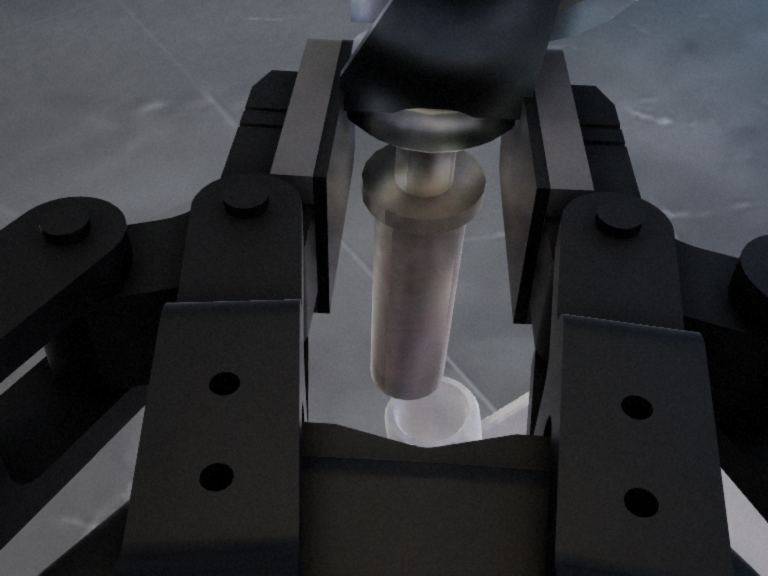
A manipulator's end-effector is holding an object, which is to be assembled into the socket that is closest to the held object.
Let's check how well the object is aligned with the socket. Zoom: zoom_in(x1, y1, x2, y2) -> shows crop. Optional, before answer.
zoom_in(280, 180, 630, 530)
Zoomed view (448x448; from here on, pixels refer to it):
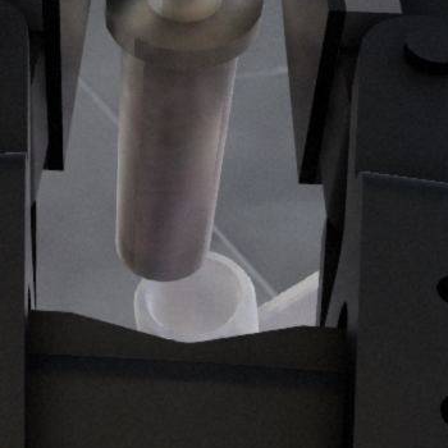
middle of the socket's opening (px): (193, 294)
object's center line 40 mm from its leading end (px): (183, 73)
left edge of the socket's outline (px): (147, 300)
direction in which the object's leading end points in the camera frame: [-0.05, 0.65, 0.76]
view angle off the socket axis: 37.4°
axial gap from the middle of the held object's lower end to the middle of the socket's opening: 12.9 mm
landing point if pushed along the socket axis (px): (169, 301)
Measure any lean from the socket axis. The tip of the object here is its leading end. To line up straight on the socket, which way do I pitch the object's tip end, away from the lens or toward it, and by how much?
Toward the lens, 5.4°
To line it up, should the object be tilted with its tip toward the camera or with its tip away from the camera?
Tilt it 5.4° with its tip toward the camera.
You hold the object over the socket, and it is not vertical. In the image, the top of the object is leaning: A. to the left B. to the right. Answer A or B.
B
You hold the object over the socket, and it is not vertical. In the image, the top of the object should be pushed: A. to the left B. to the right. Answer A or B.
A
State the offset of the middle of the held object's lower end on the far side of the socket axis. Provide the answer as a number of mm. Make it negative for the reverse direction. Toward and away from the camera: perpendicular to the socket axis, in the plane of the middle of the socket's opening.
-0.8
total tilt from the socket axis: 10.3°
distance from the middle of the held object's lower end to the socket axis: 4.2 mm
